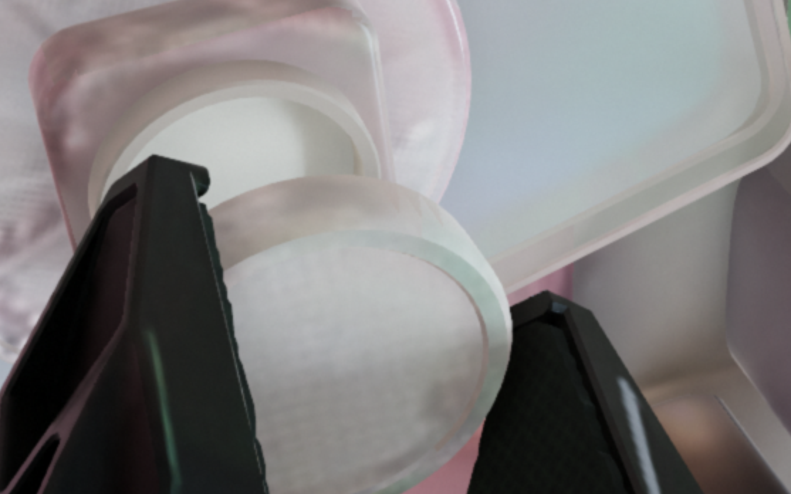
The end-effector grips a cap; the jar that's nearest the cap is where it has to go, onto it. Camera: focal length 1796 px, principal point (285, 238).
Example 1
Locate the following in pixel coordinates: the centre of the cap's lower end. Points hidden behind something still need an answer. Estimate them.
(300, 335)
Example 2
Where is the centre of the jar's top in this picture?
(243, 203)
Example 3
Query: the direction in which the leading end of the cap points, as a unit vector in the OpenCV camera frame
[-0.28, -0.55, 0.79]
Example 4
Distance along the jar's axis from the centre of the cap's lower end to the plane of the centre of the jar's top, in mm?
21.1 mm
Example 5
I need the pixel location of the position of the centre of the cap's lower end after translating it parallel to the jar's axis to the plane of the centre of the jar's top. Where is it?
(231, 187)
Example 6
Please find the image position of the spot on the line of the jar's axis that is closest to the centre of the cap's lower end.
(312, 350)
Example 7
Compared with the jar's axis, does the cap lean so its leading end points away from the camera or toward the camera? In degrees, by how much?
Away, 1°
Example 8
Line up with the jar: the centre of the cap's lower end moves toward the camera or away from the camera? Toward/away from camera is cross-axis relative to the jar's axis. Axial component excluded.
Away
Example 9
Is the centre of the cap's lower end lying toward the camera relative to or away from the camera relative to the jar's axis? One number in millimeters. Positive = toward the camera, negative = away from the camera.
+2.1
